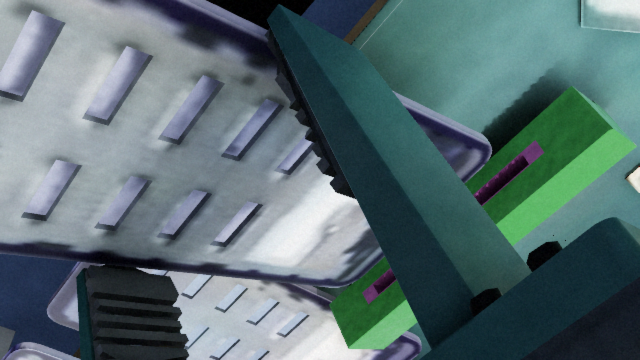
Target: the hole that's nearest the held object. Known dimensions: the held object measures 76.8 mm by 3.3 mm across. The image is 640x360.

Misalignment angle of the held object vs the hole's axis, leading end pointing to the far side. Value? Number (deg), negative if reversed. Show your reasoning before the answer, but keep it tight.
If it were straight, the held object would be seen about 36° from end-on
It's seen about 37° from end-on
Its tail end leans 37 - 36 = 1° to the far side, so its leading end points to the near side
Final answer: -1
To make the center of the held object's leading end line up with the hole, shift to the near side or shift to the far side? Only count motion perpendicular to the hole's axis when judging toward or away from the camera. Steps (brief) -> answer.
Leading end at (417, 221), hole at (444, 229)
Gap along the axis ≈ 21.5 mm
Pushed straight in, it lands at (451, 230)
Its miss has a component of 6.7 px to the near side
Scale that way ≈ 2.31 px/mm
Offset = 6.7 / 2.31 = 2.9 mm
Final answer: Far side
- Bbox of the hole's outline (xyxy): [372, 153, 529, 294]
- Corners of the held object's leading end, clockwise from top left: (353, 274), (486, 152), (491, 159), (357, 282)
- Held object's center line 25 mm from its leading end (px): (370, 210)
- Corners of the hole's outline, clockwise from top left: (372, 284), (521, 153), (529, 164), (378, 294)
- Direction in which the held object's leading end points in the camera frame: [0.70, 0.20, 0.69]
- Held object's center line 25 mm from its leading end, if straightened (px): (371, 209)
